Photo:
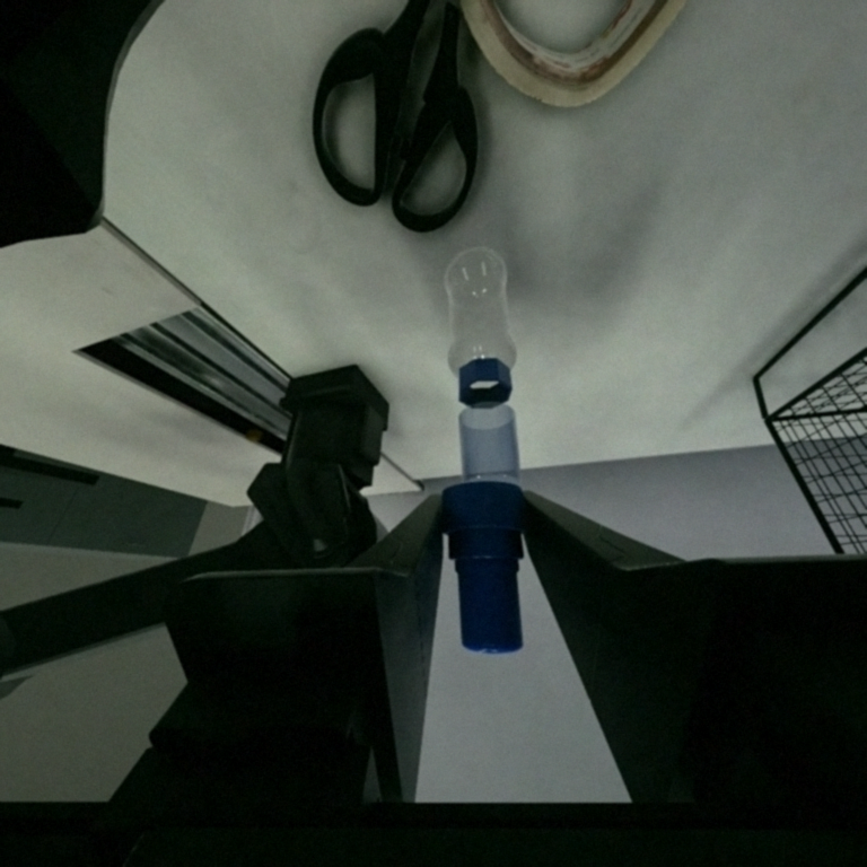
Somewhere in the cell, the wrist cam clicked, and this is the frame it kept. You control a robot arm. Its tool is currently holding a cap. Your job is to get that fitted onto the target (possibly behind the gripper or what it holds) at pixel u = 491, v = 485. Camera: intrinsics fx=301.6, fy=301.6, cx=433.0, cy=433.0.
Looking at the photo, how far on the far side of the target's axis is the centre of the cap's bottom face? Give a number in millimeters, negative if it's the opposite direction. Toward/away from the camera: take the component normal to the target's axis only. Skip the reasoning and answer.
-1.7
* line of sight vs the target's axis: 72.4°
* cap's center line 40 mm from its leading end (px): [490, 626]
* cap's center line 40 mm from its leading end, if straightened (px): [489, 626]
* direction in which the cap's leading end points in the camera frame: [0.00, -0.90, 0.44]
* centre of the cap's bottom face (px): [481, 491]
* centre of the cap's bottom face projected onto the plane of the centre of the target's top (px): [480, 484]
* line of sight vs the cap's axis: 75.3°
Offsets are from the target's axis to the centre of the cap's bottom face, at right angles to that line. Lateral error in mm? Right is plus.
-3.9 mm
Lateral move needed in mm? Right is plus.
3.9 mm
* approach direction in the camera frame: [0.01, -0.89, 0.46]
